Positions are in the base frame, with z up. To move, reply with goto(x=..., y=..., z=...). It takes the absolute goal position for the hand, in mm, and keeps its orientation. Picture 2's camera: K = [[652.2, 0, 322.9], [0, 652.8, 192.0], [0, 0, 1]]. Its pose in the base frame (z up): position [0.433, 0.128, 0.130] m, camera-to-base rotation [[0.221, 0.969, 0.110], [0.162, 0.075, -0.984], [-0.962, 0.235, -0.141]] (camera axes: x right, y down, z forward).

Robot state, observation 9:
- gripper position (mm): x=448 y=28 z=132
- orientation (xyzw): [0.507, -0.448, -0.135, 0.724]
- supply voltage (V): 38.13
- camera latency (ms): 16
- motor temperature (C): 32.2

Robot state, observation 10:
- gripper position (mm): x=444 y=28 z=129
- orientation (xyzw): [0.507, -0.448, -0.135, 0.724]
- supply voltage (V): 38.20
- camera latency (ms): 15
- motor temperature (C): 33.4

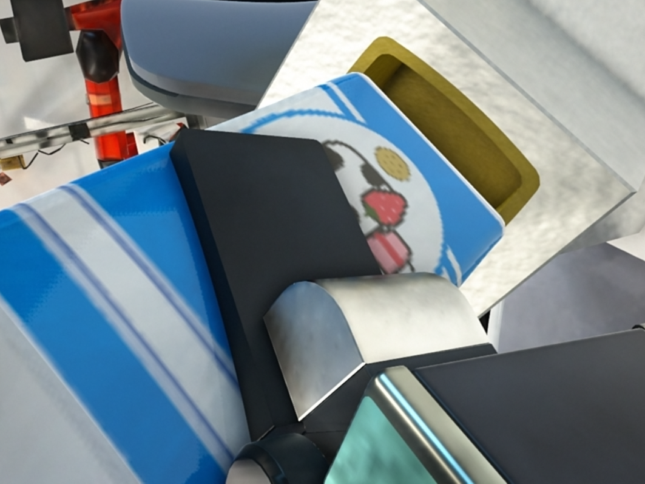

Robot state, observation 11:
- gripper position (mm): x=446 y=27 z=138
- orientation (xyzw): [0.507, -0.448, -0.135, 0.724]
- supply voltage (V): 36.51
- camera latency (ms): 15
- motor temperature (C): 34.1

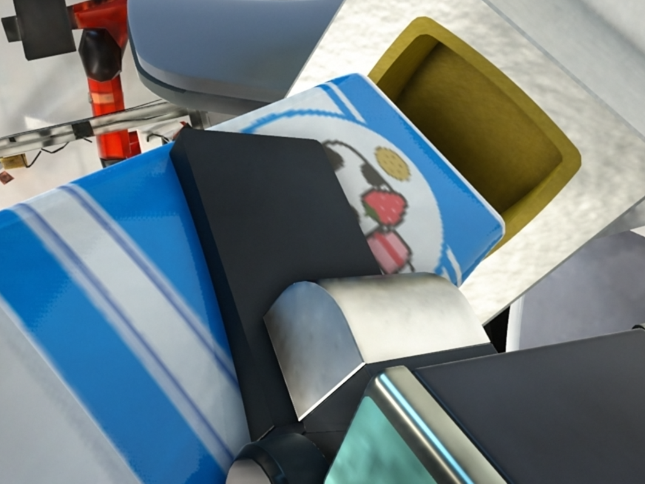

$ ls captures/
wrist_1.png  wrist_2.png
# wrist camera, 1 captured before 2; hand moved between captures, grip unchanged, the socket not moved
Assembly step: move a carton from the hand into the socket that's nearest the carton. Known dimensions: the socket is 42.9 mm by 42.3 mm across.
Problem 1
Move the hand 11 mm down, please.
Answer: goto(x=446, y=27, z=127)
